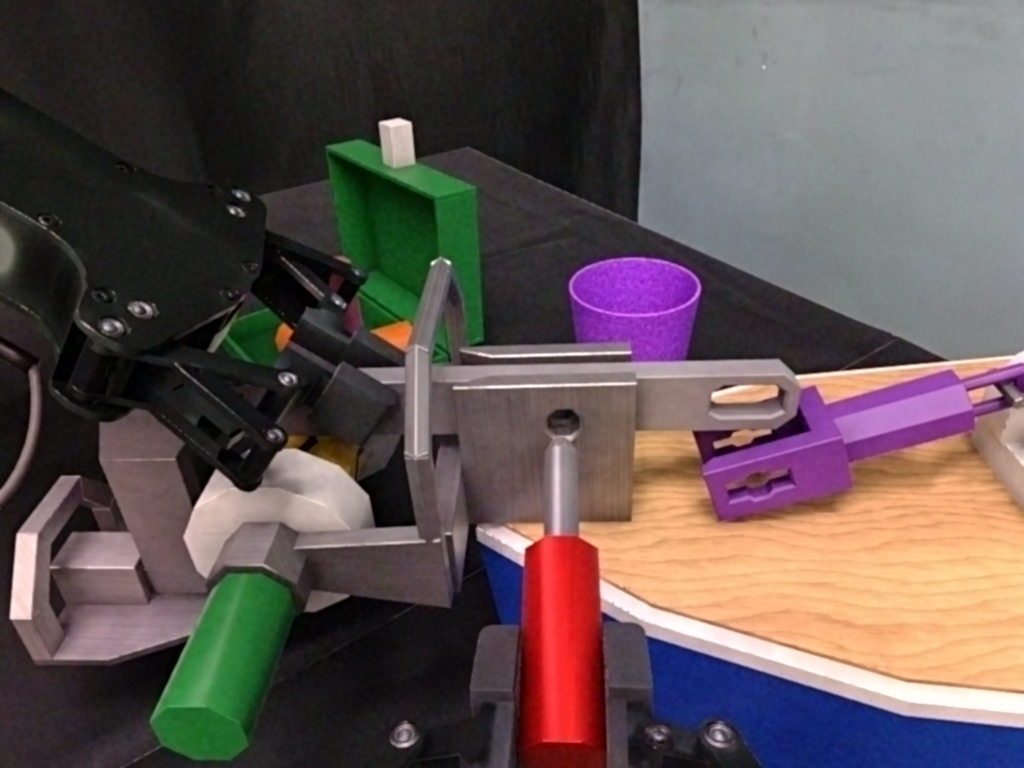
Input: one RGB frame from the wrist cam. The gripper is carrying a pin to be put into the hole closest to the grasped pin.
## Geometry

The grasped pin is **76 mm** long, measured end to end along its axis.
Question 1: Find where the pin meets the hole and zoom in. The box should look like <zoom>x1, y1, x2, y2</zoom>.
<zoom>450, 280, 720, 550</zoom>
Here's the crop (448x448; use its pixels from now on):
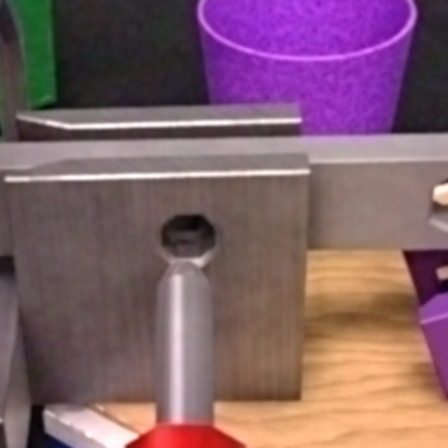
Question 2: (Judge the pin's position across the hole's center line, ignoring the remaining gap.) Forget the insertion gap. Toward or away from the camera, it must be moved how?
Away from the camera
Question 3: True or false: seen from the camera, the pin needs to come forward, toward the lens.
False
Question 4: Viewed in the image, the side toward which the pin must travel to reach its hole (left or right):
Right
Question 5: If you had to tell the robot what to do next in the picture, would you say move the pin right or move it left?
I'd say move it right.
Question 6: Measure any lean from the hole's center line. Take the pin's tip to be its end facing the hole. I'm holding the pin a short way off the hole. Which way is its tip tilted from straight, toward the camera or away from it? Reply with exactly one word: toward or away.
toward
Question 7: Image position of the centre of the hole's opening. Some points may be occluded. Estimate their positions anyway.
(188, 240)
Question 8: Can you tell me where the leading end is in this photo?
(184, 268)
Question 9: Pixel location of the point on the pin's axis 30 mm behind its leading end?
(185, 435)
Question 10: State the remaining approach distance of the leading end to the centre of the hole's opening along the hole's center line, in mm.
19 mm
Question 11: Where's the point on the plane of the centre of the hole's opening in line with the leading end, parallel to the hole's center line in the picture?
(183, 195)
